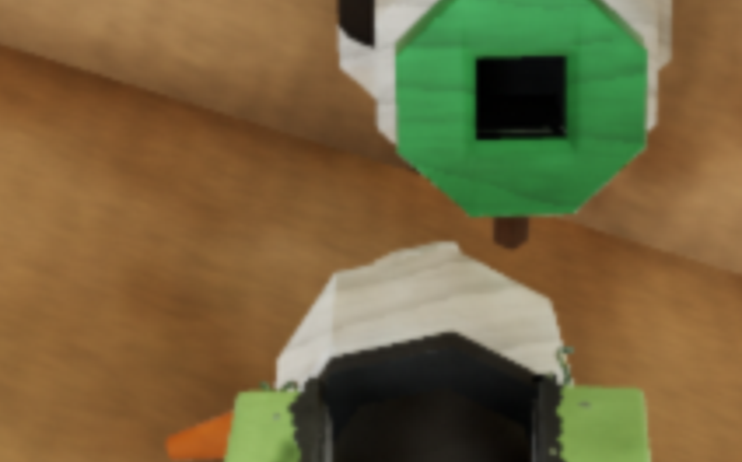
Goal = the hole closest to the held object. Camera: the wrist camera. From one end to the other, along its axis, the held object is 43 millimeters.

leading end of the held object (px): (425, 270)
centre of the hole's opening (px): (521, 103)
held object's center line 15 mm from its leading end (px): (427, 362)
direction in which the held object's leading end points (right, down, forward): [0.01, -0.38, 0.93]
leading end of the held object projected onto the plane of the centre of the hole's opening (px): (422, 200)
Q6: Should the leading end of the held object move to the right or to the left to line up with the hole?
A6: right
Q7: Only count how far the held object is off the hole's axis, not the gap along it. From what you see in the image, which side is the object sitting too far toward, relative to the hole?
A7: The left
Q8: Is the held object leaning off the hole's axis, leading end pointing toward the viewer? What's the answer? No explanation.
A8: yes
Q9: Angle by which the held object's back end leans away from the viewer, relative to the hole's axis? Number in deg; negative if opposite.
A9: 4
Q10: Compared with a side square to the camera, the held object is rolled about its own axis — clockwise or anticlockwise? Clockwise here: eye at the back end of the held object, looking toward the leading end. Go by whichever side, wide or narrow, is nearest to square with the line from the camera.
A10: anticlockwise
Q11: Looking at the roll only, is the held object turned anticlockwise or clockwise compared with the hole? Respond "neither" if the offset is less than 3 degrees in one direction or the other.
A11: anticlockwise
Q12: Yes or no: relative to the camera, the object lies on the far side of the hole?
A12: Yes
